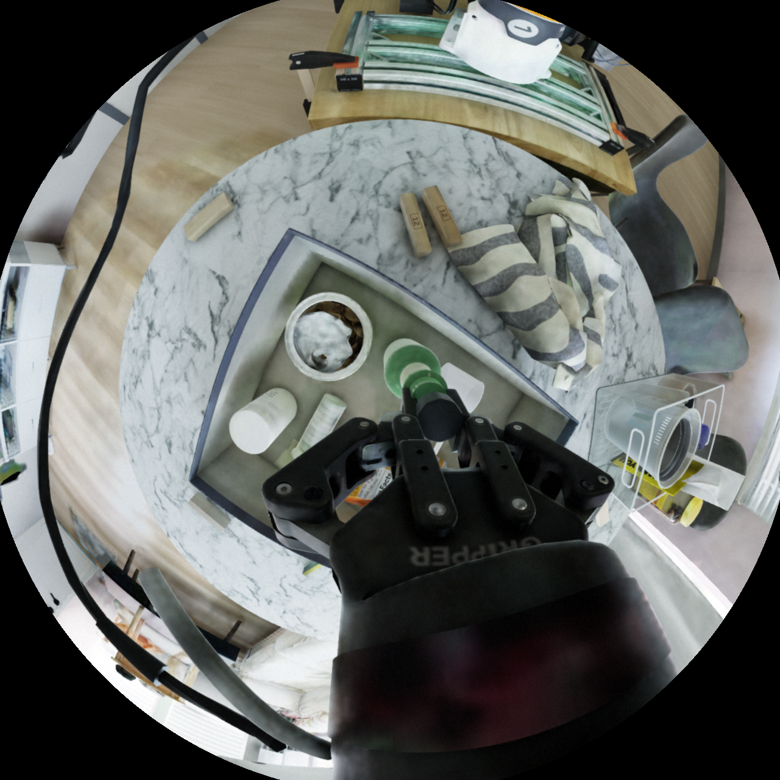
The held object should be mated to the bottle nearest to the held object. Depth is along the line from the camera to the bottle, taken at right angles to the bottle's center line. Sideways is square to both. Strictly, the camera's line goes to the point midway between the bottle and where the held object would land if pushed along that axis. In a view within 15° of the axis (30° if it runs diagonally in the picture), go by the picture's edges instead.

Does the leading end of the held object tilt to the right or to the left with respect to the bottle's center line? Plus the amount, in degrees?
1° right
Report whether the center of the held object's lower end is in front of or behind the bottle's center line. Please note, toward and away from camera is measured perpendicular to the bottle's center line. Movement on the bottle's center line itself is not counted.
Behind
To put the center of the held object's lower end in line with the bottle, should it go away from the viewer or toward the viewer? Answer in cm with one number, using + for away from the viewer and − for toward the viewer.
-0.51
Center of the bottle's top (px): [429, 400]
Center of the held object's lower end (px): [434, 412]
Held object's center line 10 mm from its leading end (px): [438, 418]
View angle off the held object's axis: 21°
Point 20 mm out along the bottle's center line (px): [436, 411]
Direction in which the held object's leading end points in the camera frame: [-0.01, -0.24, 0.97]
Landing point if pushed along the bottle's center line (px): [432, 408]
